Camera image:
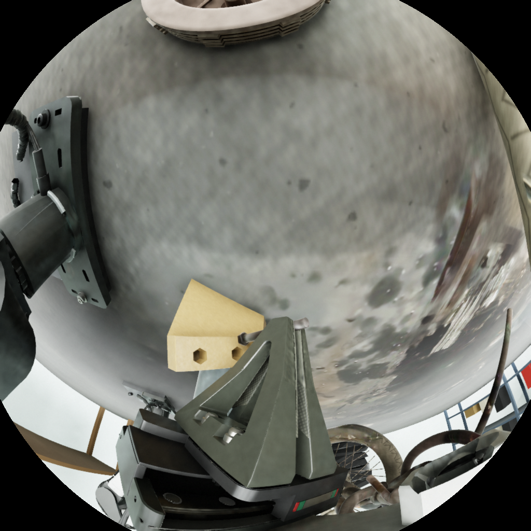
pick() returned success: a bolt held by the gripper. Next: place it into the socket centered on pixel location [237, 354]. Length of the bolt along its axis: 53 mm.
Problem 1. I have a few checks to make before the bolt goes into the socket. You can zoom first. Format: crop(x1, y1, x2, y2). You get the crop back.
crop(210, 300, 310, 400)
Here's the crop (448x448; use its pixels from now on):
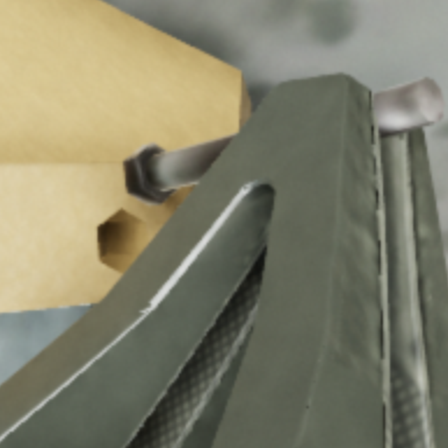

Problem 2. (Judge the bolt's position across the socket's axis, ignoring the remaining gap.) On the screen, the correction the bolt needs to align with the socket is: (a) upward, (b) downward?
(b) downward

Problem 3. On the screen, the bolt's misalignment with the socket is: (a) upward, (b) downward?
(a) upward

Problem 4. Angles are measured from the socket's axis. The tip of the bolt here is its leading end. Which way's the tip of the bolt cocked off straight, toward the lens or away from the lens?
Toward

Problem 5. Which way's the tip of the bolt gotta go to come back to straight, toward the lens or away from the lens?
Away

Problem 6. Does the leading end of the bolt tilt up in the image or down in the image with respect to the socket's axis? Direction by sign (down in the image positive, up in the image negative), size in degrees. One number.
+6.6

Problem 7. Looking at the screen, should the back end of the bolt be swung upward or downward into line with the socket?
downward
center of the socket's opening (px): (123, 241)
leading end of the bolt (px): (143, 176)
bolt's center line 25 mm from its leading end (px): (258, 148)
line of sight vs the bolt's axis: 38.5°
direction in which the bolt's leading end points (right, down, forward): [-0.69, 0.40, 0.61]
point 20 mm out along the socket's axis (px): (206, 245)
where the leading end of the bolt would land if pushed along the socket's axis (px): (126, 177)
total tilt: 7.0°
